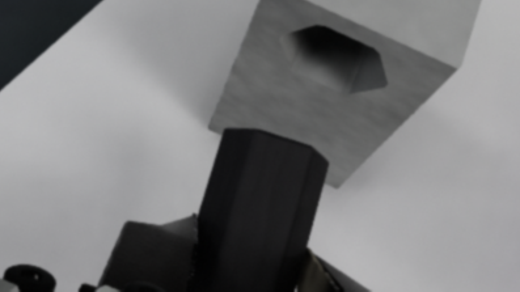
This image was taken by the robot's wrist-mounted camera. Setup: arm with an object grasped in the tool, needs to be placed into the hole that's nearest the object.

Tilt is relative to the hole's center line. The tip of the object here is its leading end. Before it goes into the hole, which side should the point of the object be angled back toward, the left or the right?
It should be angled back toward the right.
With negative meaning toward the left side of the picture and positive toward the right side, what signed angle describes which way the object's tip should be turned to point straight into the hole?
+6°
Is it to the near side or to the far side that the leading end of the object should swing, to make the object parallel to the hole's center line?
far side
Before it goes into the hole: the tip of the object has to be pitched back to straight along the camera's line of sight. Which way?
Away from the lens
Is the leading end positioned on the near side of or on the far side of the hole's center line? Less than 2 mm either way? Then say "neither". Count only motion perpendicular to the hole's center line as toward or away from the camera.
far side
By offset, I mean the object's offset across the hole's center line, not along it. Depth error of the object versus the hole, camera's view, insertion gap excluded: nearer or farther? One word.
farther
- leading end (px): x=277, y=142
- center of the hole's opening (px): x=333, y=61
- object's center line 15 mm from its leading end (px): x=256, y=215
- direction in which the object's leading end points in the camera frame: [0.29, -0.93, 0.24]
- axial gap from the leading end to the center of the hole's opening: 18.6 mm
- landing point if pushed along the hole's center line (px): x=308, y=68
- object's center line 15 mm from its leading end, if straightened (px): x=249, y=208
